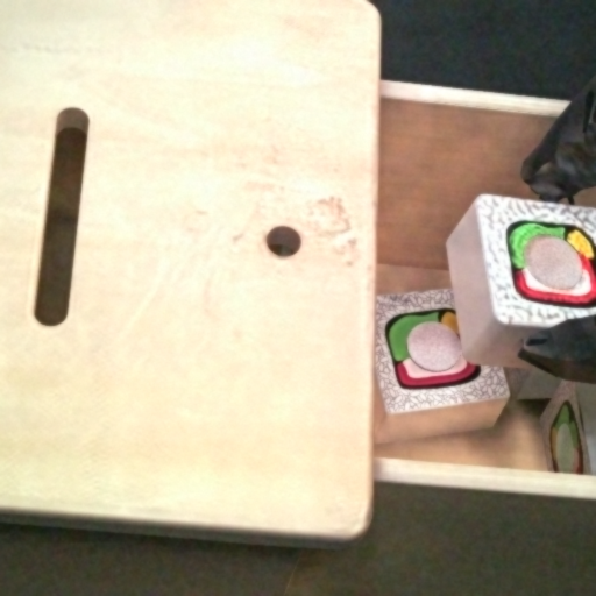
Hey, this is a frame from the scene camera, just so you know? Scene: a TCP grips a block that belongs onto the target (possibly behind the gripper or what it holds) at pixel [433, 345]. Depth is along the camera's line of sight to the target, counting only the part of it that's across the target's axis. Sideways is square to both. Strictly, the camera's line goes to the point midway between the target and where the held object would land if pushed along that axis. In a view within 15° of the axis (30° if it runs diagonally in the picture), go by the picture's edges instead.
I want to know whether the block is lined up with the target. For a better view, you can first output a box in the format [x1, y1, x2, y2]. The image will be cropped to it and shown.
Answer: [236, 180, 596, 540]
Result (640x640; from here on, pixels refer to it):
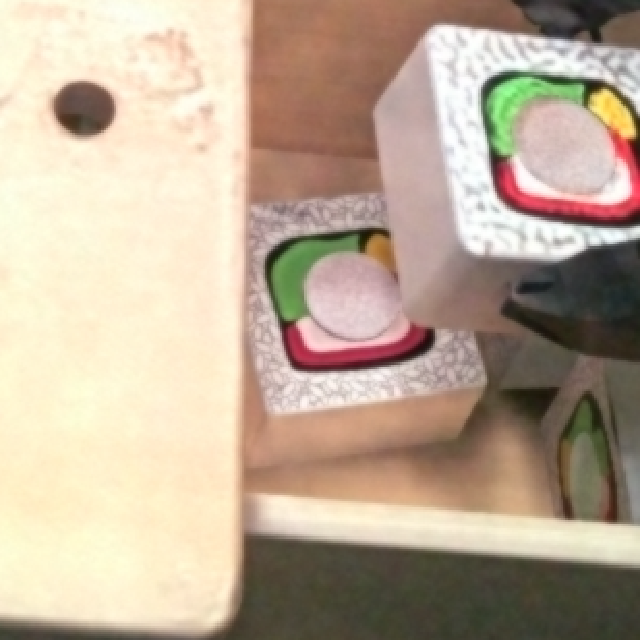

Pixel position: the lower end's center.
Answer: x=503, y=225

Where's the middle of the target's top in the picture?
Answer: x=351, y=294

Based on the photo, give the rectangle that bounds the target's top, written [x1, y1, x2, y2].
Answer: [213, 179, 491, 415]

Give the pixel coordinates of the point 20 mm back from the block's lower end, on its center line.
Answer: x=560, y=153

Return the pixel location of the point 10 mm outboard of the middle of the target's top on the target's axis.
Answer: x=364, y=265

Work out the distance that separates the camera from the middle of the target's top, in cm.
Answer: 49.9 cm

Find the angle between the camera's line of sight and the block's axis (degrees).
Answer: 39°

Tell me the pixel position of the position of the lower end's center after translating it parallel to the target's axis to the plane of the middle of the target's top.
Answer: x=427, y=370

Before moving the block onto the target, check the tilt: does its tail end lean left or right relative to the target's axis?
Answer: right

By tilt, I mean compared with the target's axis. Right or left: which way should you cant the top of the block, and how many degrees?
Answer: Left, 7 degrees

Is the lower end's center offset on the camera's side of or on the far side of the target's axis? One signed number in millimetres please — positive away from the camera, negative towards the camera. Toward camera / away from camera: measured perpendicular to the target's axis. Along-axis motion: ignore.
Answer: -6.3

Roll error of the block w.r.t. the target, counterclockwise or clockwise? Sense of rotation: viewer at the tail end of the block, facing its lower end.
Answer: clockwise

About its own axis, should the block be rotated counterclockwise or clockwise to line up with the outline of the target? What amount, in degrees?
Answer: counterclockwise, 9°

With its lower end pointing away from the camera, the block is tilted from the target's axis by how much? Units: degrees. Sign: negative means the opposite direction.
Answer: -7

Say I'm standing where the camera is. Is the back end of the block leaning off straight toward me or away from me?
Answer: Away

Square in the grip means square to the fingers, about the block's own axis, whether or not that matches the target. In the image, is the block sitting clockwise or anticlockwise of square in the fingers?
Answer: anticlockwise

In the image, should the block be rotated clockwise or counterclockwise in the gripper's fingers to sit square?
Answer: clockwise
